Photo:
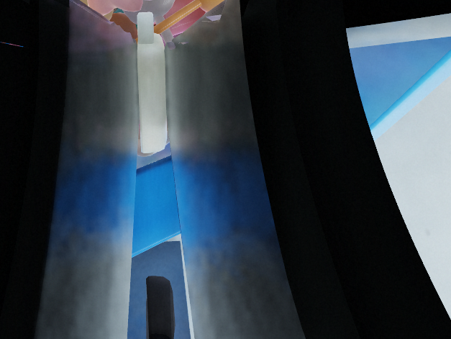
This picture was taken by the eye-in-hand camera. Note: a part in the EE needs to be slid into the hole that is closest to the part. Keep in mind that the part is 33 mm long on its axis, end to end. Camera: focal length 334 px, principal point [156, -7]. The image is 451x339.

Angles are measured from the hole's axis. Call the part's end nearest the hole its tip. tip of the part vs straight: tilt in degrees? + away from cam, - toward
+2°
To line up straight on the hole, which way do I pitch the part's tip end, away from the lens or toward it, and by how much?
Toward the lens, 2°
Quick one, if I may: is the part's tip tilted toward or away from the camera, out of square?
Away
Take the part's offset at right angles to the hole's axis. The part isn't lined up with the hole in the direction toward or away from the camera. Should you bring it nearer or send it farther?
Nearer
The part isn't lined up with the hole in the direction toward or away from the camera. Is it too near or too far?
Too far
